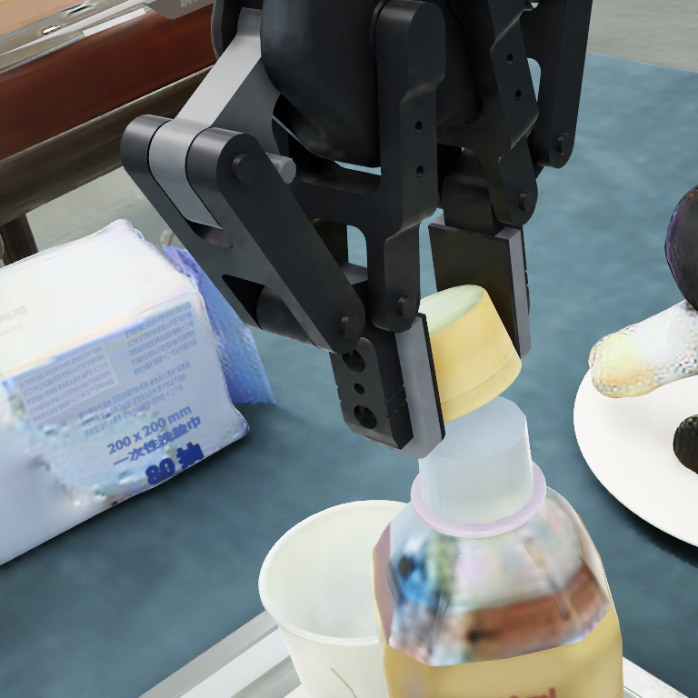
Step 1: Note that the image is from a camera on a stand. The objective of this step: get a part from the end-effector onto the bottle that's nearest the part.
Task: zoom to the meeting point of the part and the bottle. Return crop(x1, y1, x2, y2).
crop(370, 300, 610, 540)
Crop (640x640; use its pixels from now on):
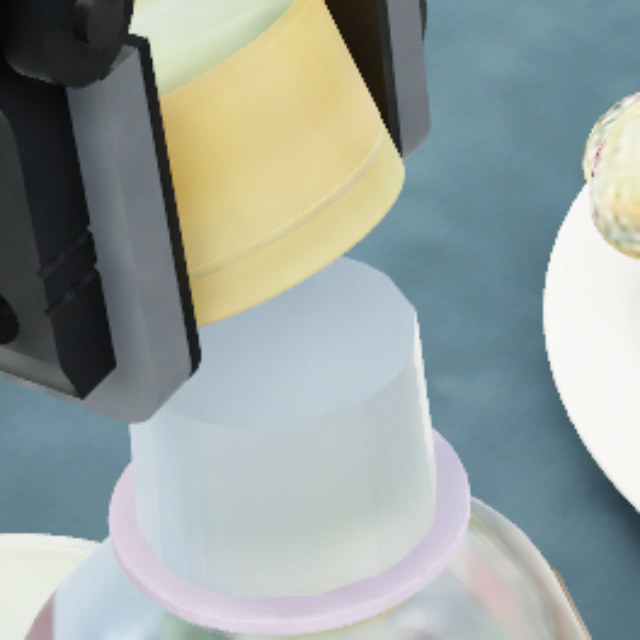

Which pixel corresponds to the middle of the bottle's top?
[270, 335]

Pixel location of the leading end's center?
[243, 243]

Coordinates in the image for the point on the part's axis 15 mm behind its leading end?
[171, 102]

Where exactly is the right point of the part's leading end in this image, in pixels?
[405, 169]

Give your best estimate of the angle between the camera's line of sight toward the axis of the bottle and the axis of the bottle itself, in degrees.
54°

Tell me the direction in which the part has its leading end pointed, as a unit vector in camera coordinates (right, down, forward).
[0.45, 0.85, 0.27]

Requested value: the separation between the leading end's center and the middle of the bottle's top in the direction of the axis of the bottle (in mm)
9 mm

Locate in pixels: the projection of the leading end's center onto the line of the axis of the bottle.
[259, 252]

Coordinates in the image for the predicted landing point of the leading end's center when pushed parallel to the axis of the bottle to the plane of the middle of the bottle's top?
[254, 327]

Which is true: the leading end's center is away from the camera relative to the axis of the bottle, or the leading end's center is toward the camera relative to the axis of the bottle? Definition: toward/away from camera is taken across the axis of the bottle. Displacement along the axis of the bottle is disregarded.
away

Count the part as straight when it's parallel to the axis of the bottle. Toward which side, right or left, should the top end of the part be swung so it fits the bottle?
right

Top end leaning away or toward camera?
away

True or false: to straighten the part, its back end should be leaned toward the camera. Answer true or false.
true
